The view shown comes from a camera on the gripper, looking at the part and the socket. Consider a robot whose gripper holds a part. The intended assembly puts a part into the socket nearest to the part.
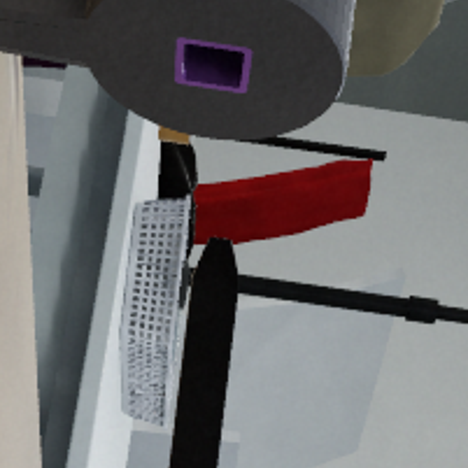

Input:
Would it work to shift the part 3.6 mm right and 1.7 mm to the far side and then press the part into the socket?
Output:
No. That move goes the wrong way. Tilt the part's tail end 4 degrees to the far side, pivoting on its leading end. Move the part 3.6 mm left and 1.7 mm to the far side. Then guide it straight in.
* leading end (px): (220, 242)
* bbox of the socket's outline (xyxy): [182, 43, 244, 88]
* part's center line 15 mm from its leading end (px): (206, 359)
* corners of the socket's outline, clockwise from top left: (183, 43), (244, 52), (239, 88), (182, 79)
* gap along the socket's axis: 22.2 mm
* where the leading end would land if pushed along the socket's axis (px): (242, 62)
